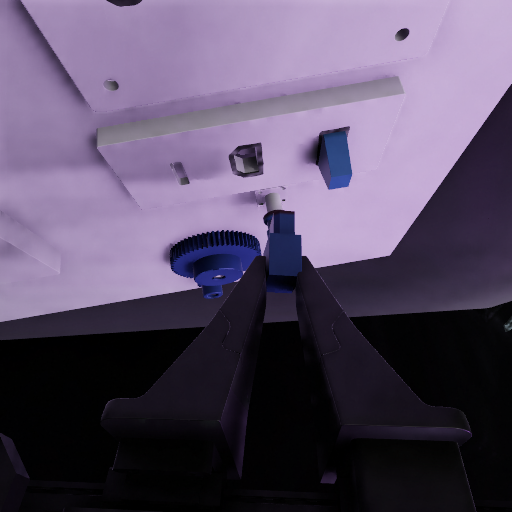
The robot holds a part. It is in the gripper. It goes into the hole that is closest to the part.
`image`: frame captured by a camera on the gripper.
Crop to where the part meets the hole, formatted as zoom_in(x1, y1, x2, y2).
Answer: zoom_in(150, 120, 370, 340)
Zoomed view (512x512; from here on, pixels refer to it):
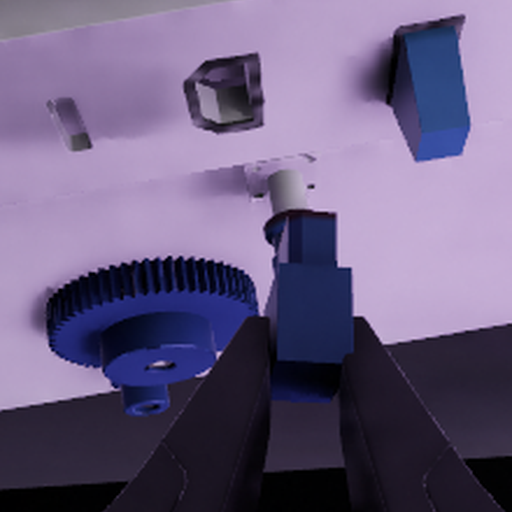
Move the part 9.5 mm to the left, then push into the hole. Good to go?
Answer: Not yet. Tilt the part's back end 10° to the right, pivoting on its leading end. Then make that move, and guide it straight in.
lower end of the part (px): x=305, y=234
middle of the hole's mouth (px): x=225, y=98
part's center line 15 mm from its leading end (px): x=305, y=315
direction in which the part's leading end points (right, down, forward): [0.03, -0.93, 0.37]
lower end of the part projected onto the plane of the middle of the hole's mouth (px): x=275, y=88
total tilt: 10°
